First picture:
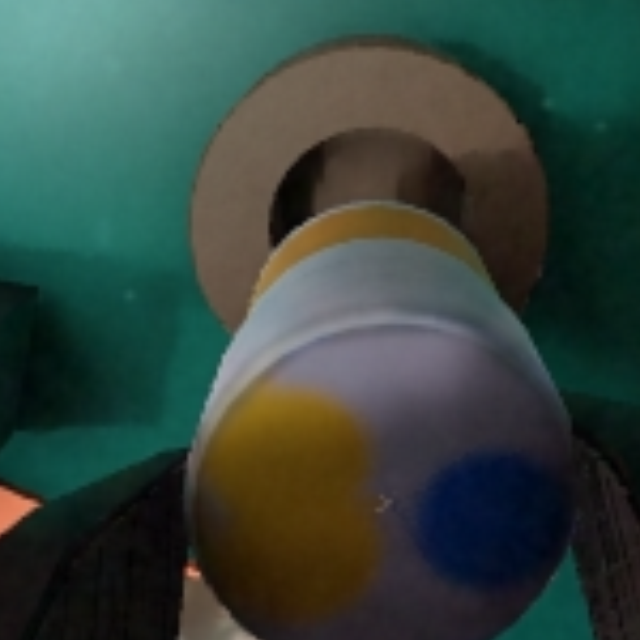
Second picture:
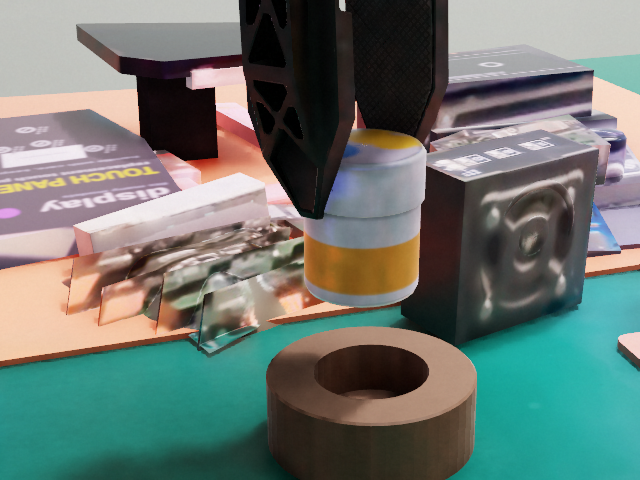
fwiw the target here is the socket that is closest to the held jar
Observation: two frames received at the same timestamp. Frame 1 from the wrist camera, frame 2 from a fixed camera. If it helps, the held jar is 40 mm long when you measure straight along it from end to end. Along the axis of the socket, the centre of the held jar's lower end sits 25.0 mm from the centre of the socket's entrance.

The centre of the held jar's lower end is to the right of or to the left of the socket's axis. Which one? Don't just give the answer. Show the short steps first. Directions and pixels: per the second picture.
Leading end at [361, 284], socket at [371, 370]
Gap along the axis ≈ 25.0 mm
Pushed straight in, it lands at [361, 366]
Its miss has a component of 10.1 px to the left
Scale that way ≈ 3.6 px/mm
Offset = 10.1 / 3.6 = 2.8 mm
Answer: left

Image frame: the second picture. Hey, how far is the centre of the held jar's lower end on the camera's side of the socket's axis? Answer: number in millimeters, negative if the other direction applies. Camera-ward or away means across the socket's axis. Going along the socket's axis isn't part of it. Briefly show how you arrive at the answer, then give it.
The second picture: leading end at [361, 284], socket at [371, 370]
The first picture: leading end at [374, 313], socket at [372, 224]
Let g be the gap along the axis, d the offset away from the second picture's camera, and s the offset to the right in the second picture
s ≈ -2.8 mm
In the second picture it looks 23.3 mm out along the axis: 0.89 g + 0.46 d = 23.3
In the first picture it looks 0.0 mm across the axis (right is positive): -0.76 d - 0.66 s = 0.0
Solving: g = 24.9 mm, d = 2.4 mm
Answer: -2.4
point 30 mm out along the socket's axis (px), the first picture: [373, 301]
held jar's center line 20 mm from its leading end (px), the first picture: [375, 389]
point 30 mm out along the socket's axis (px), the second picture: [371, 270]
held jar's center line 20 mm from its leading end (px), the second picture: [362, 215]
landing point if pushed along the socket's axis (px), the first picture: [372, 246]
